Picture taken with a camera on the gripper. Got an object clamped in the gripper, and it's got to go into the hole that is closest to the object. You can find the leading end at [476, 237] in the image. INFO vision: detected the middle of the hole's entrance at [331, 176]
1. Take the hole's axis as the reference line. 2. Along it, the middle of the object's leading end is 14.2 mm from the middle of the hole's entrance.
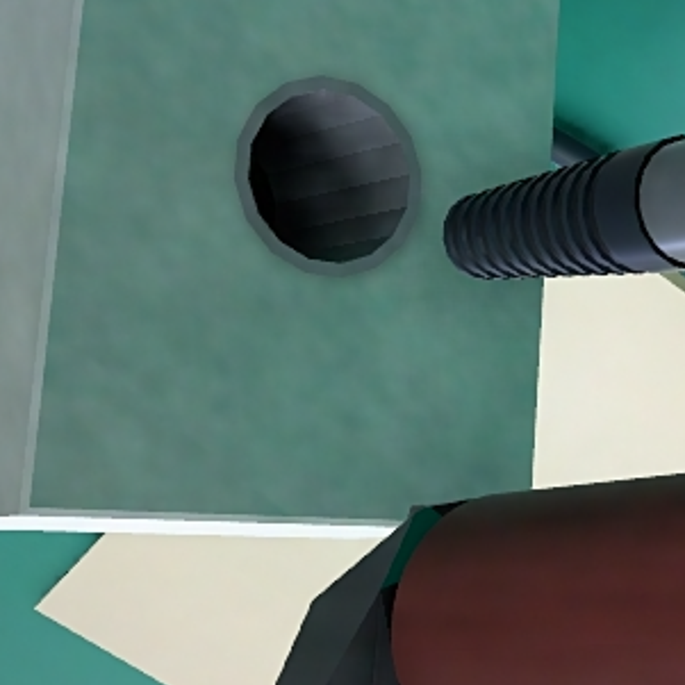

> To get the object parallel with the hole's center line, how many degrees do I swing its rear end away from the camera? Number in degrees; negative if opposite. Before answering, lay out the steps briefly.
If it were straight, the object would be seen about 36° from end-on
It's seen about 35° from end-on
Its rear end leans 36 - 35 = 1° towards the camera, so its leading end points away from the camera
So: +1
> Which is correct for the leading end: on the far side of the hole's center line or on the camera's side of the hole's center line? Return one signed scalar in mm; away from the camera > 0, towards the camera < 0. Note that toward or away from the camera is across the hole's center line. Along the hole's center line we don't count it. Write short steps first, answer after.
Leading end at [476, 237], hole at [331, 176]
Gap along the axis ≈ 14.2 mm
Pushed straight in, it lands at [391, 253]
Its miss has a component of 40.3 px away from the camera
Scale that way ≈ 9.0 px/mm
Offset = 40.3 / 9.0 = 4.5 mm
So: +4.5
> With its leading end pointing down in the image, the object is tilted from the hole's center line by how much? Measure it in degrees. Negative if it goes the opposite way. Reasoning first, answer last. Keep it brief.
Leading end at [476, 237]
20 mm back along its center line: [608, 215]
If it were straight, that would be at [608, 212]
The difference has a component of 2.5 px down in the image
At about 11.01 px/mm, that's 2.5 / 11.01 = 0.2 mm
Its rear end leans asin(0.2 / 20) = 1° that way, so its leading end points up in the image
So: -1
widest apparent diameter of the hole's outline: 178 px
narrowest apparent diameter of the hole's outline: 157 px
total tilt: 1°
